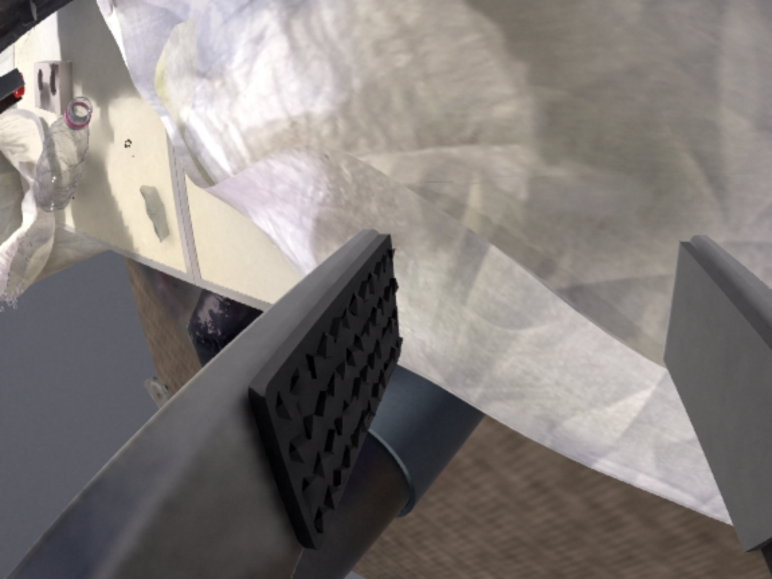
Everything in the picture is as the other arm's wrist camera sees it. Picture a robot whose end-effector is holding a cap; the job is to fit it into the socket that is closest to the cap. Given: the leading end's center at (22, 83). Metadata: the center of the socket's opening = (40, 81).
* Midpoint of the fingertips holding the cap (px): (19, 83)
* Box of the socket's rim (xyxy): [37, 68, 43, 93]
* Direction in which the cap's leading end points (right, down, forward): [0.41, -0.42, 0.81]
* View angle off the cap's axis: 78°
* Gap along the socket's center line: 26.4 mm
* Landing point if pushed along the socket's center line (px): (40, 79)

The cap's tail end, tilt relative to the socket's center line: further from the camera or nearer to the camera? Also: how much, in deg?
Further, 1°

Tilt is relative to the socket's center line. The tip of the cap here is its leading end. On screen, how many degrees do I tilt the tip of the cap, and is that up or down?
6°, down

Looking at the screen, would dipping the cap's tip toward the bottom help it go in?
Yes
